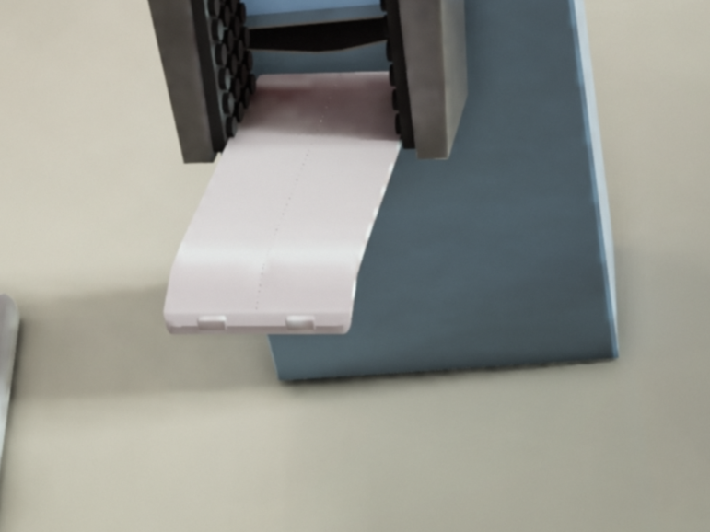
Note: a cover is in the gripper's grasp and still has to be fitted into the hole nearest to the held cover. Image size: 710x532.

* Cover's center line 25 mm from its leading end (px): [313, 155]
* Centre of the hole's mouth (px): [326, 36]
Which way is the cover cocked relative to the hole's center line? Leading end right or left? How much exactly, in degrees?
Right, 8.8°
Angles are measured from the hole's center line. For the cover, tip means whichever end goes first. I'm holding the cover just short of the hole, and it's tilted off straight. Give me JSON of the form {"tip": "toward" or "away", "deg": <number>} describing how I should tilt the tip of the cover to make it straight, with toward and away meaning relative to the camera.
{"tip": "toward", "deg": 18.7}
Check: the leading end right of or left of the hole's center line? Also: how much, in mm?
Right, 2.7 mm
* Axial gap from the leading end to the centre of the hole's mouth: 9.0 mm
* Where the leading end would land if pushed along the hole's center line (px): [344, 36]
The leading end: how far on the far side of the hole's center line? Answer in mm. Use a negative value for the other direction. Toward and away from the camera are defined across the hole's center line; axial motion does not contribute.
-0.3
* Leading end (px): [342, 78]
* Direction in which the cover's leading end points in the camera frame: [0.20, -0.46, 0.87]
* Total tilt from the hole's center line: 20.6°
